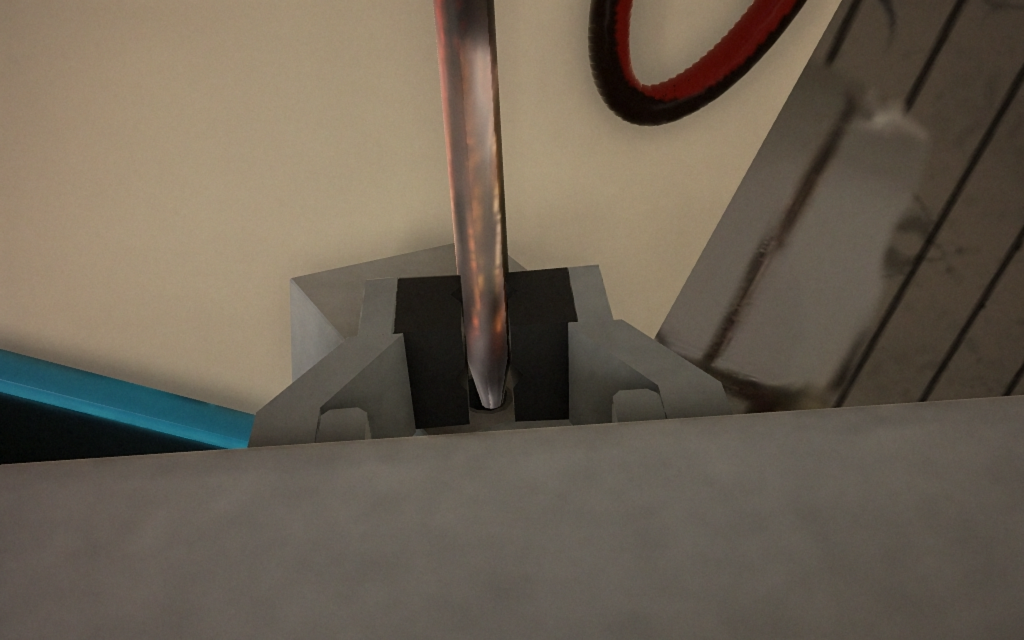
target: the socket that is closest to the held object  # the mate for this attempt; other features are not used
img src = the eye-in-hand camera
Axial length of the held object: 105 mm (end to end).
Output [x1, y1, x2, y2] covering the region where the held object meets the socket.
[330, 210, 680, 560]
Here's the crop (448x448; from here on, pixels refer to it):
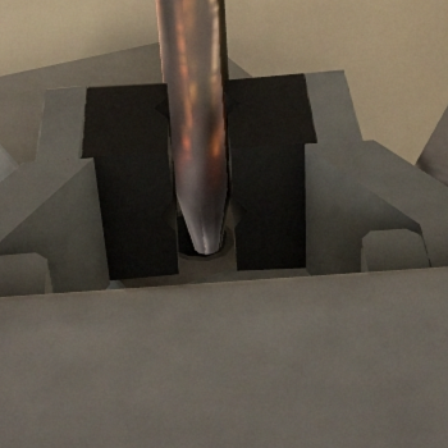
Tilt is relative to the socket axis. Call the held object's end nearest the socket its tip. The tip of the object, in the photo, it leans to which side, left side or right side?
right
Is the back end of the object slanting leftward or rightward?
It slants leftward.
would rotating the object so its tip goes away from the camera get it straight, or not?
yes
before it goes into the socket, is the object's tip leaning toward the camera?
yes
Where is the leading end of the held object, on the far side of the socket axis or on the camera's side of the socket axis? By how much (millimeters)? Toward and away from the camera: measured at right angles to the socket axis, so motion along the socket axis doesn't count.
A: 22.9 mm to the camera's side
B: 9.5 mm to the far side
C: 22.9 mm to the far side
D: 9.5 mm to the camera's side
D
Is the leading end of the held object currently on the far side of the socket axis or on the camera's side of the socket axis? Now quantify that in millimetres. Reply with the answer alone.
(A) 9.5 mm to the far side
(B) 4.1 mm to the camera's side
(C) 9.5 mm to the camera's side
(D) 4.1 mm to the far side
C
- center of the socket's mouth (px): [194, 235]
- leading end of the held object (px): [207, 246]
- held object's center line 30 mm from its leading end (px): [191, 32]
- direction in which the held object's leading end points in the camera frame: [0.05, 0.88, 0.47]
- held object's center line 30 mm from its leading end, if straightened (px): [231, 40]
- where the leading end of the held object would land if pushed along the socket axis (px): [204, 279]
